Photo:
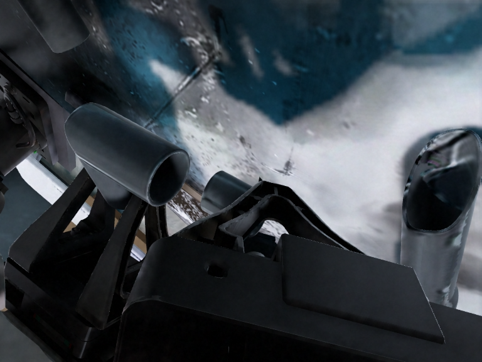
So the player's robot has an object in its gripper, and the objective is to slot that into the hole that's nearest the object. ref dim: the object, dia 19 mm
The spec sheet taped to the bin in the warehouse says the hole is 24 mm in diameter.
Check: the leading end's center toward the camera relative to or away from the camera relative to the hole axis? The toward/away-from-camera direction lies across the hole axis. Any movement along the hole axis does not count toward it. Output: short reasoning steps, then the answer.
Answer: Leading end at [212, 190], hole at [169, 178]
Gap along the axis ≈ 18.1 mm
Pushed straight in, it lands at [180, 171]
Its miss has a component of 5.3 px away from the camera
Scale that way ≈ 1.13 px/mm
Offset = 5.3 / 1.13 = 4.7 mm
Answer: away
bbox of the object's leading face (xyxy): [198, 170, 225, 209]
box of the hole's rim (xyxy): [150, 153, 188, 202]
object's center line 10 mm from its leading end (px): [231, 200]
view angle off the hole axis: 60°
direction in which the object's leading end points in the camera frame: [-0.83, -0.44, 0.35]
